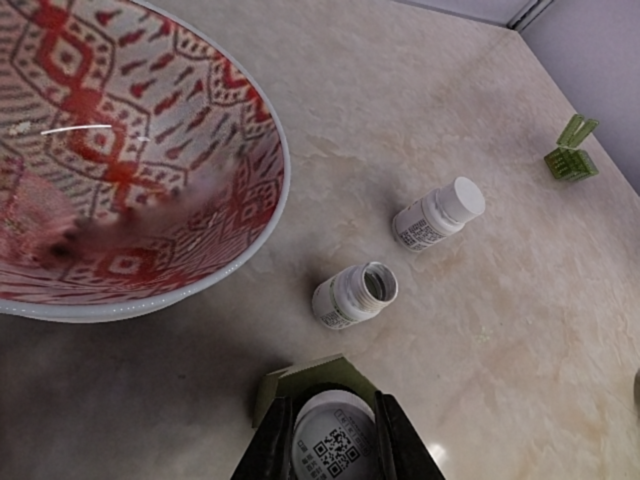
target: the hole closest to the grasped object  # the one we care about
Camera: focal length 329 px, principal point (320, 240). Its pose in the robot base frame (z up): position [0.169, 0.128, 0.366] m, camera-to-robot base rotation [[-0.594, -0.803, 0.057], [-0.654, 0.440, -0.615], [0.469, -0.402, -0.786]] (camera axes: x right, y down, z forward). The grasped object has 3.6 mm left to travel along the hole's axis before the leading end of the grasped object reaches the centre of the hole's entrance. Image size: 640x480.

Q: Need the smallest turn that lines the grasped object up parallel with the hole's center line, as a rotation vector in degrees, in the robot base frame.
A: [3, 2, -2]
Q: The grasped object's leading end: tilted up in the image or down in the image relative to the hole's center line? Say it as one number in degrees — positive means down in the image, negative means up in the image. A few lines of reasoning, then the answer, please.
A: Leading end at (336, 435)
10 mm back along its center line: (336, 449)
If it were straight, that would be at (337, 446)
The difference has a component of 3.4 px down in the image
At about 4.16 px/mm, that's 3.4 / 4.16 = 0.8 mm
Its back end leans asin(0.8 / 10) = 5° that way, so its leading end points up in the image
So: -5
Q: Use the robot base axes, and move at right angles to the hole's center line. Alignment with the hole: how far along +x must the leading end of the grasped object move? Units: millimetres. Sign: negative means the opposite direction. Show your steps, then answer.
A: Move right ≈ -2.3 mm, along [-0.59, -0.64, 0.50]
Move down in the image ≈ -0.2 mm, along [-0.79, 0.60, -0.16]
x: -2.3 × -0.59 + -0.2 × -0.79 = 1.5 mm
So: 1.5
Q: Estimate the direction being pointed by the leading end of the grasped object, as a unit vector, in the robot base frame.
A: [-0.14, -0.54, -0.83]
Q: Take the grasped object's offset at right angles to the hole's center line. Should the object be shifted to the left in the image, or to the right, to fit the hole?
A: It should be shifted to the left.
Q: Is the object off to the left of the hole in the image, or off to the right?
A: It's off to the right.
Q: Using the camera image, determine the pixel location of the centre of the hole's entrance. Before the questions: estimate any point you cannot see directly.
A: (329, 431)
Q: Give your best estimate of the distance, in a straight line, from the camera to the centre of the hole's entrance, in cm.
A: 12.0 cm
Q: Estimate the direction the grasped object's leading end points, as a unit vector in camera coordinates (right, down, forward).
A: [0.05, 0.21, 0.98]
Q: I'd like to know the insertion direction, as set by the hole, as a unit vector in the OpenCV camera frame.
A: [0.03, 0.28, 0.96]
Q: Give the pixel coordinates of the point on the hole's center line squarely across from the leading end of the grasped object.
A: (329, 434)
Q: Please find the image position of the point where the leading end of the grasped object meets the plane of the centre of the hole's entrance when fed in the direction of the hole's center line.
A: (336, 432)
